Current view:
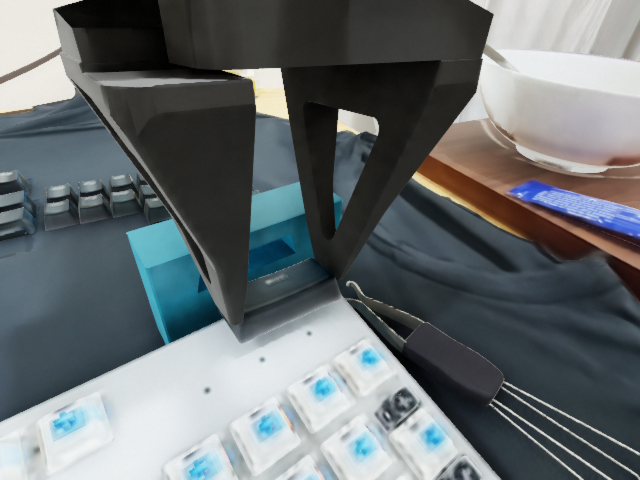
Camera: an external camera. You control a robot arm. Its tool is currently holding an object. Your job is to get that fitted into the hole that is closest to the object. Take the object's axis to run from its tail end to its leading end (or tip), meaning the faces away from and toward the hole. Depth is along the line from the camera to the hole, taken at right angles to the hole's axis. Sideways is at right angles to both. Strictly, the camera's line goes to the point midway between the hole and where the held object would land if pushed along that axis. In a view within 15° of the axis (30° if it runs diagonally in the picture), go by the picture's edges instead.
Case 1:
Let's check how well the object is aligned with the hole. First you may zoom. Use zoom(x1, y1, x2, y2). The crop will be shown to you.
zoom(160, 150, 360, 350)
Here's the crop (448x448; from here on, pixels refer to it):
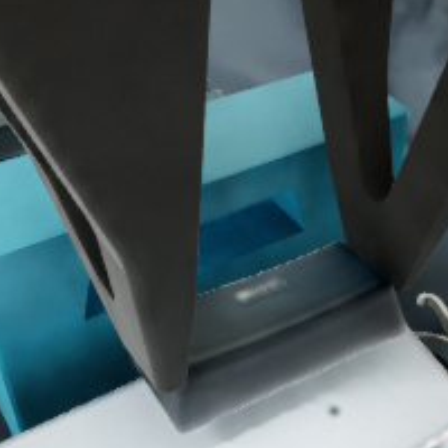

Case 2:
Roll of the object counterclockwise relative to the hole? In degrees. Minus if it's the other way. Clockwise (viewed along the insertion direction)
-3

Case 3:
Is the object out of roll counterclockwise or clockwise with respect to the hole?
Clockwise

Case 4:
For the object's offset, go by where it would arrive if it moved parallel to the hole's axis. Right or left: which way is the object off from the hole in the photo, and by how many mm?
Right, 1 mm

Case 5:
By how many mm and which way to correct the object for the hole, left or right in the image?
1 mm left

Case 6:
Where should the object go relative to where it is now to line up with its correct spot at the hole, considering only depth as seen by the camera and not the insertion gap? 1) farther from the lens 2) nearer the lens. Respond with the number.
2

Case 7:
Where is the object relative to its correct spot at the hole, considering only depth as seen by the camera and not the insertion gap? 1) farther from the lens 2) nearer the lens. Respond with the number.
1

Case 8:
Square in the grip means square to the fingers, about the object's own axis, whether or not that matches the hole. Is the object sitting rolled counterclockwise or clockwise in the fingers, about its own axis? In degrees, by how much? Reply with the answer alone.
1° clockwise

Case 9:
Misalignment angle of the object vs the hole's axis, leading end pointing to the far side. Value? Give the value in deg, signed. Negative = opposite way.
1
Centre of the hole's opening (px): [201, 248]
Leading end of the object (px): [247, 289]
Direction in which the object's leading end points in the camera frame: [-0.59, -0.49, 0.64]
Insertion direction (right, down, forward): [-0.60, -0.50, 0.63]

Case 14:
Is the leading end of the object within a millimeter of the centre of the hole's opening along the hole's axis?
No
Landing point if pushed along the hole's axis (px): [208, 247]
